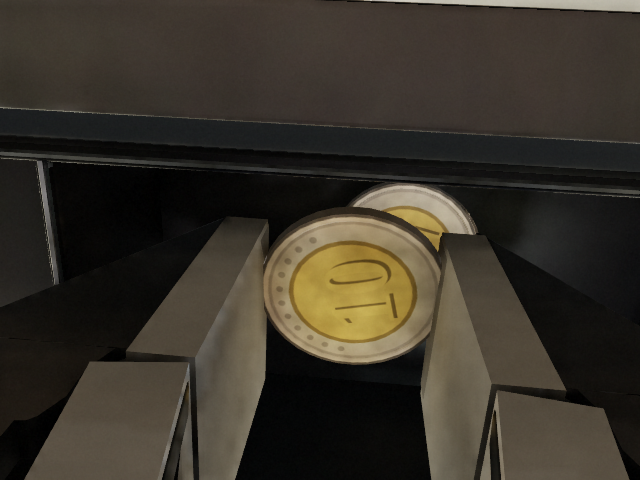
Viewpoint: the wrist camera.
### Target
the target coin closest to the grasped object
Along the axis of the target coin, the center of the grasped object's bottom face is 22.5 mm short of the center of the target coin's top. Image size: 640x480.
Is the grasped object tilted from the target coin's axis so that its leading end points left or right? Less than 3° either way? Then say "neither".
neither
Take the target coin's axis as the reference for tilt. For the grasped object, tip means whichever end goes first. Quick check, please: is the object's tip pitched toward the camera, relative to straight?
Yes
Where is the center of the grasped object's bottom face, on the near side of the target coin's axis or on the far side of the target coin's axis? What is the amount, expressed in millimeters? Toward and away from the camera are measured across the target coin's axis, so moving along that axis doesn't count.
Near side, 4 mm
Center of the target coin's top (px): (402, 253)
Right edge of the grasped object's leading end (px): (446, 286)
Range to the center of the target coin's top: 10.6 cm
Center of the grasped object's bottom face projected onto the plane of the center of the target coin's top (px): (357, 233)
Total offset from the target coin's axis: 9 mm
